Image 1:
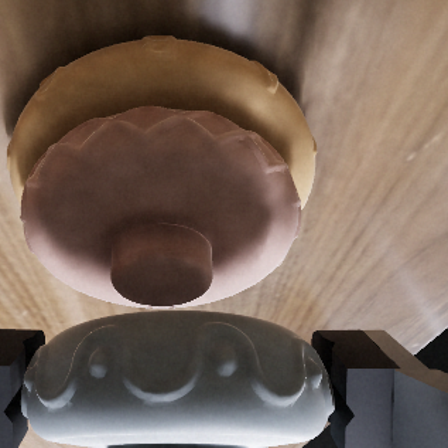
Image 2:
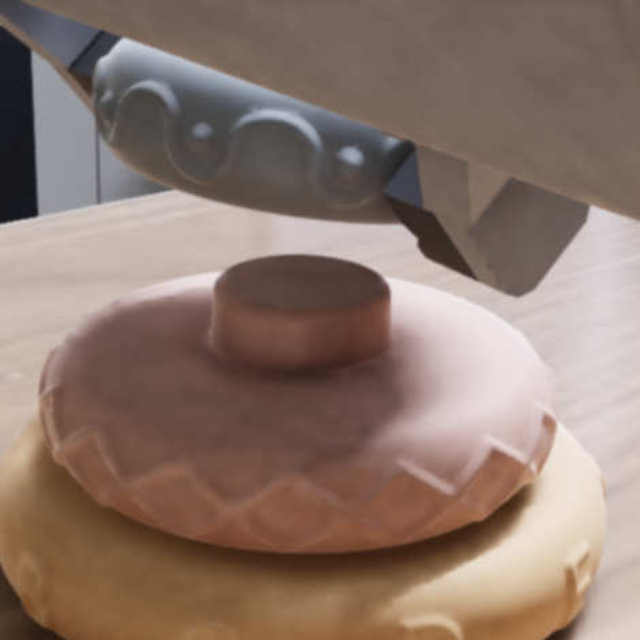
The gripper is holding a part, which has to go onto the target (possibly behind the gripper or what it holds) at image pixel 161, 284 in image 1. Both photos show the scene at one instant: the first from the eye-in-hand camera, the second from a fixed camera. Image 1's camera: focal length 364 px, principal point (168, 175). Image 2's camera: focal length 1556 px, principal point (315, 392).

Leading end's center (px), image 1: (176, 347)
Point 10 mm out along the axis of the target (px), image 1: (161, 324)
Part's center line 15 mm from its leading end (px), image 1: (177, 428)
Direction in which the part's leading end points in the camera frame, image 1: [0.00, -0.78, 0.63]
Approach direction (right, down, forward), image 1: [-0.01, -0.70, 0.72]
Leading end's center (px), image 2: (301, 176)
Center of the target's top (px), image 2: (302, 280)
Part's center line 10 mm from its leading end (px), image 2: (311, 107)
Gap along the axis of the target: 14.4 mm
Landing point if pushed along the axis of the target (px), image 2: (299, 271)
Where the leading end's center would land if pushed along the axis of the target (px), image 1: (174, 288)

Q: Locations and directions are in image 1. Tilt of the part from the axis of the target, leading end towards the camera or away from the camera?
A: Towards

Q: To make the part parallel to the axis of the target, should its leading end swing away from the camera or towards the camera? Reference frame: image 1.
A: Away

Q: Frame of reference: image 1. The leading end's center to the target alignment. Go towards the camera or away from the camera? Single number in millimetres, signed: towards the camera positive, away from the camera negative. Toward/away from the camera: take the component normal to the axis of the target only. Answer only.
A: 1.9

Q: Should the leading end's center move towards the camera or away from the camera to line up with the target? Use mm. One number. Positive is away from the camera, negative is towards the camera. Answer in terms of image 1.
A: -1.9

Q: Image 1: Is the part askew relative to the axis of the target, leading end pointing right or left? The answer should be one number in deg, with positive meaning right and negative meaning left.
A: 1

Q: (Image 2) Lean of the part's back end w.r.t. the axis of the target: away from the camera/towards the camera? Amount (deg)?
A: Away, 4°
